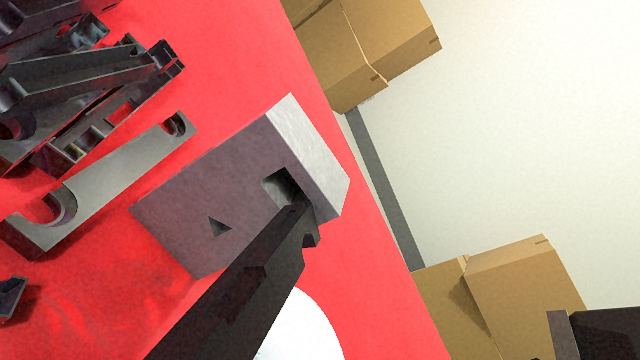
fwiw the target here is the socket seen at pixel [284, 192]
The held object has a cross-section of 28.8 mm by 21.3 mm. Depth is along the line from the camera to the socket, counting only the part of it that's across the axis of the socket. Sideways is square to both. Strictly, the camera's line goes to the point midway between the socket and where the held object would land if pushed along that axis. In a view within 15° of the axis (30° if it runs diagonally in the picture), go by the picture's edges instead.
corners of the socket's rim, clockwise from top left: [258, 181], [284, 166], [311, 202], [285, 215]
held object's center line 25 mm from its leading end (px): [290, 239]
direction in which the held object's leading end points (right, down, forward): [0.28, -0.34, 0.90]
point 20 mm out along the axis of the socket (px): [275, 207]
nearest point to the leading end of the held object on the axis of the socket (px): [282, 195]
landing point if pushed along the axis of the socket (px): [304, 218]
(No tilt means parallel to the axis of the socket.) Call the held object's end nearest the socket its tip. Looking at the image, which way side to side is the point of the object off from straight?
Right
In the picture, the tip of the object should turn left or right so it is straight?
left
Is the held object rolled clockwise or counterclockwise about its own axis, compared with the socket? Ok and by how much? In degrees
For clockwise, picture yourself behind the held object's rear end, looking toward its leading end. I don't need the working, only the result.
19 degrees clockwise
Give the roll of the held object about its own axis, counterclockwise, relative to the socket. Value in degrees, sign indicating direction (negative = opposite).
-19
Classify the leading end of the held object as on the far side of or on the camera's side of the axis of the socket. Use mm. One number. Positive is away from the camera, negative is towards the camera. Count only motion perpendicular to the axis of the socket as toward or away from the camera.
13.0
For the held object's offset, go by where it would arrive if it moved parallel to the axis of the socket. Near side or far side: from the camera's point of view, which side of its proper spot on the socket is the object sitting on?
Far side
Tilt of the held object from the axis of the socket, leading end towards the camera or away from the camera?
away
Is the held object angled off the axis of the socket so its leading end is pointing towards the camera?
no
